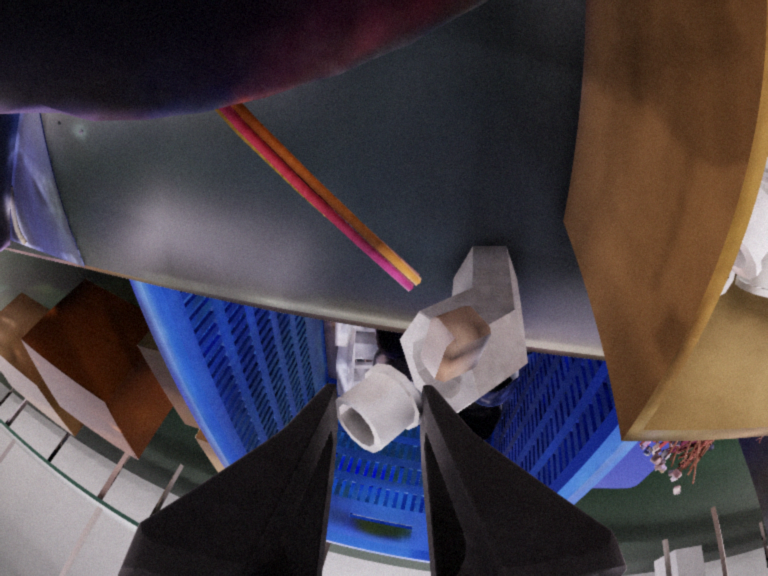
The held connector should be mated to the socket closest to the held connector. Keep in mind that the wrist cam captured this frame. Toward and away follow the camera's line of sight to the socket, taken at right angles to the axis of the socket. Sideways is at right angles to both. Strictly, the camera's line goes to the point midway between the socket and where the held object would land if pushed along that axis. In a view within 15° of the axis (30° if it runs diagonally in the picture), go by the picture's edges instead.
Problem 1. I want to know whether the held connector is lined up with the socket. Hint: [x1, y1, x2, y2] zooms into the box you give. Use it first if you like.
[290, 280, 490, 480]
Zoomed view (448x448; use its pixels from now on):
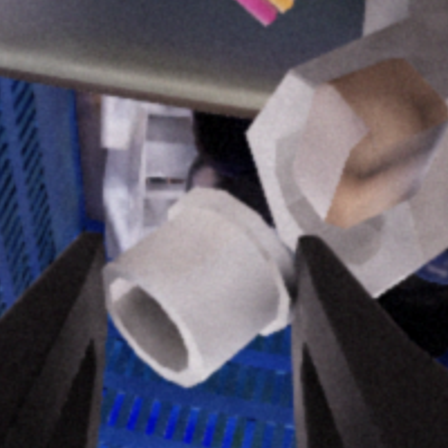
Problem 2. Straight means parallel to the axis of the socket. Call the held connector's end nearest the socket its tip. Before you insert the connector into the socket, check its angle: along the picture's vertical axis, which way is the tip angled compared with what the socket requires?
Up
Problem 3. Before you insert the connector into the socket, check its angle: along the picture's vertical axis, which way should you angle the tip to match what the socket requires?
Down
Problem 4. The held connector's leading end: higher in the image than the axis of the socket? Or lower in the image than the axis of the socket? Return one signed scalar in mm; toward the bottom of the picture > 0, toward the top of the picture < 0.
2.0
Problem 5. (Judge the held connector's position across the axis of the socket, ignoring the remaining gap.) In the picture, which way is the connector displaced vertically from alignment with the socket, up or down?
Down
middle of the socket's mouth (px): [325, 194]
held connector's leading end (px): [237, 258]
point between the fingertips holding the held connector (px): [200, 267]
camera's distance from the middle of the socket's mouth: 13.0 cm
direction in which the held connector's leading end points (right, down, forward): [0.70, -0.38, 0.61]
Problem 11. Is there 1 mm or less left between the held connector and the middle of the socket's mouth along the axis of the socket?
no
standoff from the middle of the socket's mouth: 18.3 mm
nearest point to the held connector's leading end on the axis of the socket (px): [231, 245]
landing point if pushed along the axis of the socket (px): [331, 205]
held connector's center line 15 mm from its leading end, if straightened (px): [149, 304]
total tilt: 10°
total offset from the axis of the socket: 2.0 mm
